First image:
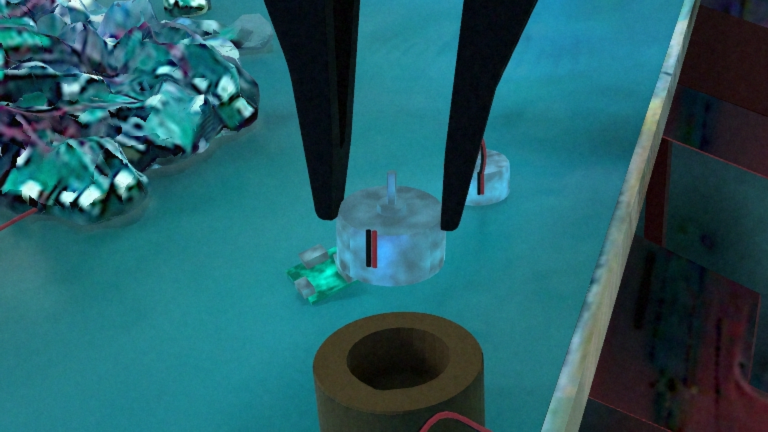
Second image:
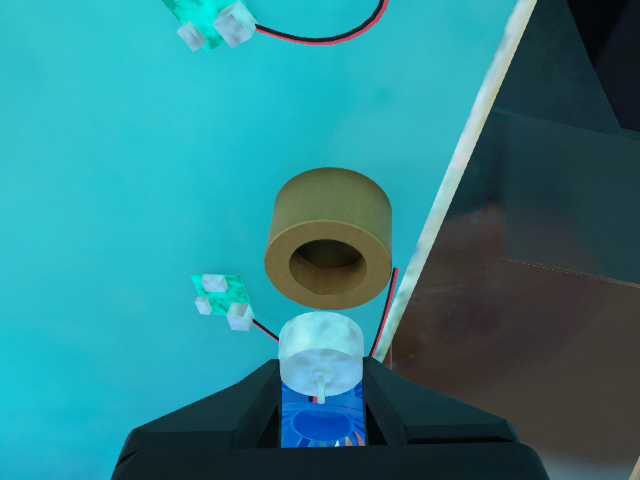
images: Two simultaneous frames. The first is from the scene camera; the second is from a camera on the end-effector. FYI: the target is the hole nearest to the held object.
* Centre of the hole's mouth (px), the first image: (397,357)
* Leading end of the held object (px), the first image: (390,256)
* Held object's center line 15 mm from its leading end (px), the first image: (391,197)
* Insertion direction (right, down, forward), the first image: [0.06, 0.88, 0.46]
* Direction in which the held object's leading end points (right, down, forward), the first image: [-0.01, 0.87, 0.49]
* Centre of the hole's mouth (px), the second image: (327,268)
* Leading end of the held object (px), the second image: (321,338)
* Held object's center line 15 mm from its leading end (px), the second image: (321,382)
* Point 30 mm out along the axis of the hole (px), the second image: (320,344)
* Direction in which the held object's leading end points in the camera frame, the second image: [0.00, -0.70, 0.72]
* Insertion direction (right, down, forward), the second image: [0.08, -0.68, 0.73]
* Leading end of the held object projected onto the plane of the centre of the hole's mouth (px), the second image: (327,269)
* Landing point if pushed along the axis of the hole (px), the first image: (397,358)
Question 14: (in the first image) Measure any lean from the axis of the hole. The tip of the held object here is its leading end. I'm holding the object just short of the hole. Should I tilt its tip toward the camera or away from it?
Toward the camera.
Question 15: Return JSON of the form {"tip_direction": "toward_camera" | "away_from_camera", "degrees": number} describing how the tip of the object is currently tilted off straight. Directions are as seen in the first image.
{"tip_direction": "away_from_camera", "degrees": 1.8}
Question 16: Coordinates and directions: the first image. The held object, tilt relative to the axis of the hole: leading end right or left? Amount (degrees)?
4.0 degrees left
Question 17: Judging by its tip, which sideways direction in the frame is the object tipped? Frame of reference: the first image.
Left
